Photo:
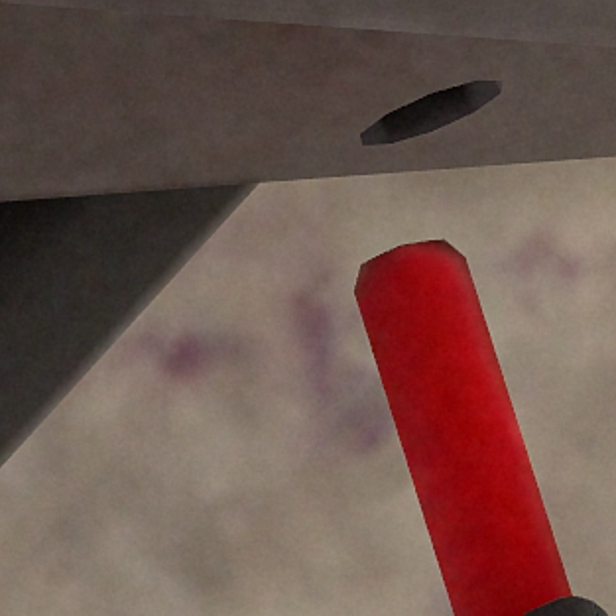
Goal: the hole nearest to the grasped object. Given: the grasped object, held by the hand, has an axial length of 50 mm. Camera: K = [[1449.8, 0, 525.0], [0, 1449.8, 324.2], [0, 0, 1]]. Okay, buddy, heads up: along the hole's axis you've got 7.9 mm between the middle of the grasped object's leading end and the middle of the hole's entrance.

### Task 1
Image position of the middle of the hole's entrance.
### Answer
(431, 113)
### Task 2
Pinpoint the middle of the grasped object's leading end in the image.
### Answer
(400, 245)
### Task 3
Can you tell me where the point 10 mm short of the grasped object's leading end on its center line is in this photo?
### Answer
(457, 428)
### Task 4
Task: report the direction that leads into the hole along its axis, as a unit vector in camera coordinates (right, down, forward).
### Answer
[-0.37, -0.93, 0.07]
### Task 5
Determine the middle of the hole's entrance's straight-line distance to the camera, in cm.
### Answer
8.6 cm
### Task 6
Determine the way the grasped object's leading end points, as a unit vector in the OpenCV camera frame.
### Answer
[-0.30, -0.95, 0.07]
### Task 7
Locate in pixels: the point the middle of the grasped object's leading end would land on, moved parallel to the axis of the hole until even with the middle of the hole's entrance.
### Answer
(345, 105)
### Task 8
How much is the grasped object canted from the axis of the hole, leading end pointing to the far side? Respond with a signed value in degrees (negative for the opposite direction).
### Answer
0
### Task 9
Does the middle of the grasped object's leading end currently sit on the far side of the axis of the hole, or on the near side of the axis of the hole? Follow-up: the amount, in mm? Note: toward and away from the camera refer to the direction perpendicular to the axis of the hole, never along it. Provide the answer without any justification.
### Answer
Near side, 8.9 mm
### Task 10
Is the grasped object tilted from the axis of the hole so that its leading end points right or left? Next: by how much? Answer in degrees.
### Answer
Right, 4°
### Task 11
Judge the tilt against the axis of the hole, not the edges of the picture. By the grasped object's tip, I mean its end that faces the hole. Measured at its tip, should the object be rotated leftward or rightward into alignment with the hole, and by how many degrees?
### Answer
Leftward, 4°
